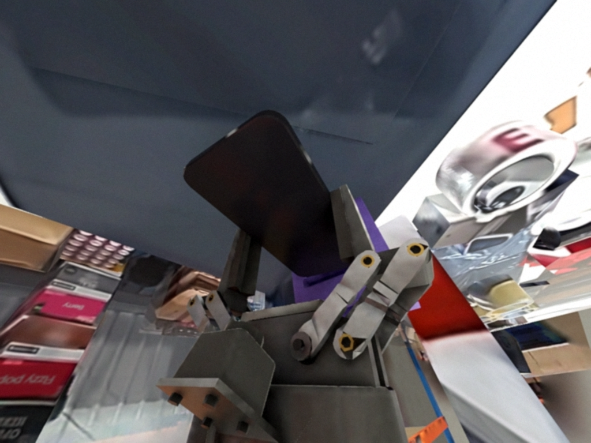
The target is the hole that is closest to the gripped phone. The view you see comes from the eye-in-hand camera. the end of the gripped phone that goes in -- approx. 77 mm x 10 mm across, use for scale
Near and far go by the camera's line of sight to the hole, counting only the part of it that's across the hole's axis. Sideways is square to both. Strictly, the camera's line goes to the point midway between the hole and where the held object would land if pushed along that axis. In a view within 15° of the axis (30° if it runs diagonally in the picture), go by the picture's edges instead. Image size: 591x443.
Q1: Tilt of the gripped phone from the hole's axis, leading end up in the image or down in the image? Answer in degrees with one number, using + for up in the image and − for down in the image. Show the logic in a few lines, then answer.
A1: Leading end at [331, 267]
50 mm back along its center line: [310, 243]
If it were straight, that would be at [309, 247]
The difference has a component of 2.7 px up in the image
At about 1.1 px/mm, that's 2.7 / 1.1 = 2.5 mm
Its tail end leans asin(2.5 / 50) = 3° that way, so its leading end points down in the image
=> -3
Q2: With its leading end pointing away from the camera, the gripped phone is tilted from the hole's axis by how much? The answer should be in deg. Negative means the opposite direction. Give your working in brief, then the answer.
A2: Leading end at [331, 267]
50 mm back along its center line: [310, 243]
If it were straight, that would be at [309, 247]
The difference has a component of 2.1 px away from the camera
At about 0.84 px/mm, that's 2.1 / 0.84 = 2.5 mm
Its tail end leans asin(2.5 / 50) = 3° that way, so its leading end points towards the camera
=> -3
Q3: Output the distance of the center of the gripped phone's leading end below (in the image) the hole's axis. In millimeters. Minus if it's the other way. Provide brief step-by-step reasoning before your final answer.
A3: Leading end at [331, 267], hole at [333, 272]
Gap along the axis ≈ 8.8 mm
Pushed straight in, it lands at [334, 270]
Its miss has a component of 1.5 px up in the image
Scale that way ≈ 0.9 px/mm
Offset = 1.5 / 0.9 = 1.7 mm
=> -1.7
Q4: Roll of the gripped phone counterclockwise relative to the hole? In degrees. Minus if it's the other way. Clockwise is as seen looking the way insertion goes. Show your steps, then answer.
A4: Across its leading end, its midline runs from [305, 274] to [361, 260]
Matched to the hole, that would run from [305, 277] to [360, 257]
So it's rolled about 8° clockwise
=> -8
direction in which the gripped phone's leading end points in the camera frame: [0.51, 0.60, 0.62]
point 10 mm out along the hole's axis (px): [330, 268]
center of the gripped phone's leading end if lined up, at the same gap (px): [330, 269]
